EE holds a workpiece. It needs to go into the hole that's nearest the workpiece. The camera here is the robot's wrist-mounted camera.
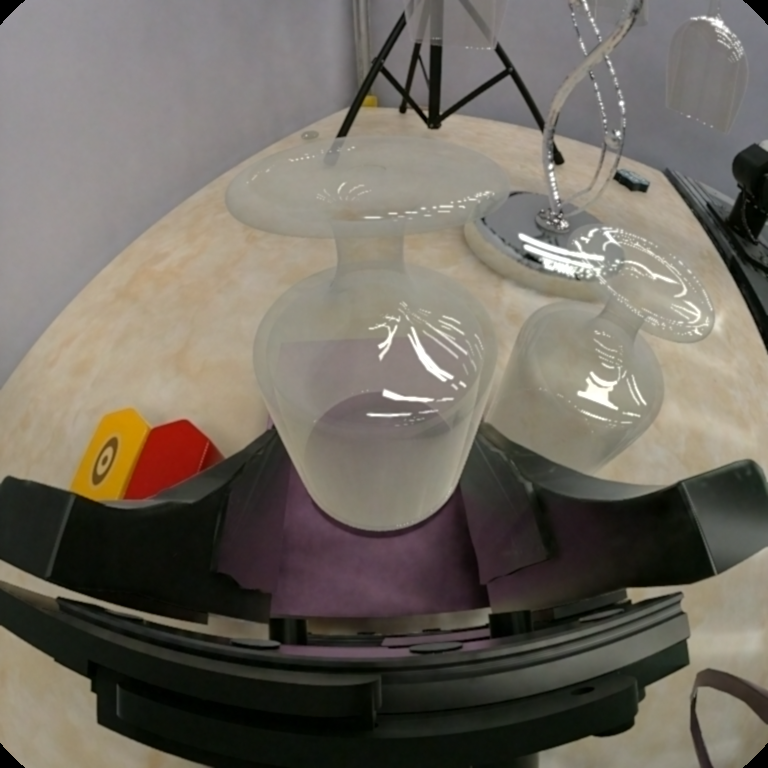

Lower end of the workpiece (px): [380, 452]
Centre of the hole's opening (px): [379, 458]
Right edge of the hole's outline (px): [459, 451]
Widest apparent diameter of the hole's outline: 160 px
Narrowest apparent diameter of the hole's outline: 146 px
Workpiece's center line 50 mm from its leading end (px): [376, 373]
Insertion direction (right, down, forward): [0.02, 0.58, 0.81]
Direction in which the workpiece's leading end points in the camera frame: [0.02, 0.64, 0.77]
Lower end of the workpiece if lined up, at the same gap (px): [379, 454]
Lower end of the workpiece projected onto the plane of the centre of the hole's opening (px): [380, 457]
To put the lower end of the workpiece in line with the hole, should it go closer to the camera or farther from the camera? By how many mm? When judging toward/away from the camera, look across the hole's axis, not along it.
Closer, 1 mm
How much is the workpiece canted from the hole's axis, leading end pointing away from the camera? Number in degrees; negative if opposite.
-4
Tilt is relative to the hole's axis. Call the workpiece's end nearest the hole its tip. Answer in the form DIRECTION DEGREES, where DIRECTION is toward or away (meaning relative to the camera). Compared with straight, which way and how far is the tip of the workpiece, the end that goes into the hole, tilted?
toward 4
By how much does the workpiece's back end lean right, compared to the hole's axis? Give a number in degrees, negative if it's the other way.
0
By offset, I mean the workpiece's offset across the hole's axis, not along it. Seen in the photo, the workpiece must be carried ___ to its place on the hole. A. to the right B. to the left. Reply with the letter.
B
